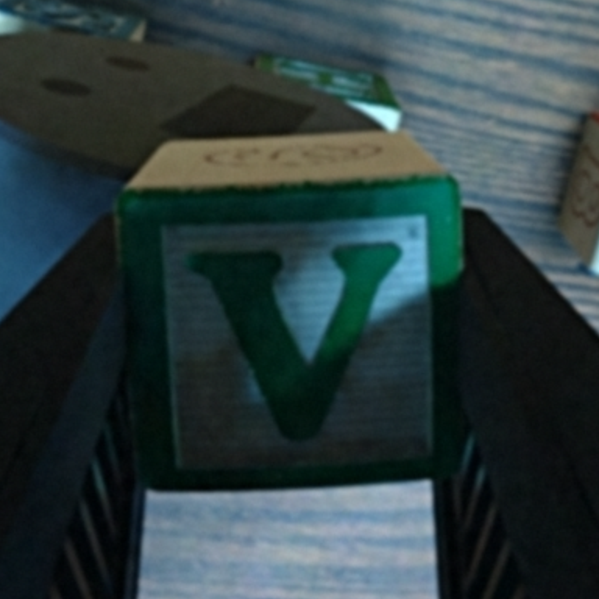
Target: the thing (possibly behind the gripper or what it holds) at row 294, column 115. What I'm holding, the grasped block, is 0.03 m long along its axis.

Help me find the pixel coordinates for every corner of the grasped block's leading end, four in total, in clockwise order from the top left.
(156, 140), (412, 127), (418, 365), (171, 377)
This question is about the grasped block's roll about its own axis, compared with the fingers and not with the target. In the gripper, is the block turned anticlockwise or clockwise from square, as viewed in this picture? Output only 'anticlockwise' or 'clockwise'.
anticlockwise
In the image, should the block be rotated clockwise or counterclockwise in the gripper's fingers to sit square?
clockwise
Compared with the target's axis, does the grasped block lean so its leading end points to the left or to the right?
Right
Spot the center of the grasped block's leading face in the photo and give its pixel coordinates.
(290, 259)
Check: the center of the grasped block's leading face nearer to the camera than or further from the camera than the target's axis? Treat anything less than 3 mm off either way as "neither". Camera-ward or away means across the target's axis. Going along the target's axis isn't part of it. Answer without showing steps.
Nearer
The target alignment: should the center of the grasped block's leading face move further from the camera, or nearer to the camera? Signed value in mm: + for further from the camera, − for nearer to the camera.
11
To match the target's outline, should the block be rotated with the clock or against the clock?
with
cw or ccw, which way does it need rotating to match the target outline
cw
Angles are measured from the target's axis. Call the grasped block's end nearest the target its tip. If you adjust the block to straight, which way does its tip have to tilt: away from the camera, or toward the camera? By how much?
Toward the camera, 8.8 degrees
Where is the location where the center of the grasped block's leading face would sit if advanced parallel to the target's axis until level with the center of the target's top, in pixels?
(289, 245)
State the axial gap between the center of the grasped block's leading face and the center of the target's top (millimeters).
4 mm
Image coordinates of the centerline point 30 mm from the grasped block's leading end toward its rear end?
(294, 347)
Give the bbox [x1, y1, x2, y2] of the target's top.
[32, 160, 209, 411]
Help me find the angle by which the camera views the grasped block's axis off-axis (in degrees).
15.1°
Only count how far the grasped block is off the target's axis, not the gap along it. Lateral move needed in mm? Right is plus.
-20 mm
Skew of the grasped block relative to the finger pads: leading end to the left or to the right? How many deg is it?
Right, 0.1°
